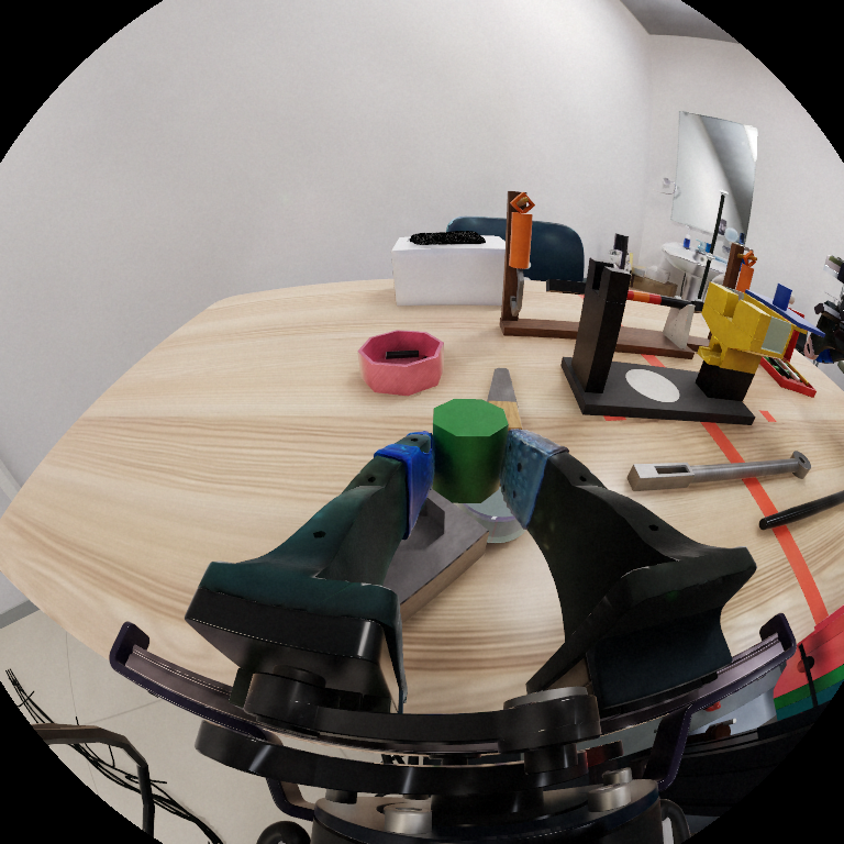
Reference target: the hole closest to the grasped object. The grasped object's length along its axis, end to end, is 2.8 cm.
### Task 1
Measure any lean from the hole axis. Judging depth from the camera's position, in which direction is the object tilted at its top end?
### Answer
Away from the camera's position
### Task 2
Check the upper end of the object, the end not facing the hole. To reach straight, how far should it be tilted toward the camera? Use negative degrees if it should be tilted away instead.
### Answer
6.8°
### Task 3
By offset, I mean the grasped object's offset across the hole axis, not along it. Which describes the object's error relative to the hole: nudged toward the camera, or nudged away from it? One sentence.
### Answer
It's nudged toward the camera.
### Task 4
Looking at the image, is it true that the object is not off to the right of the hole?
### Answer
No
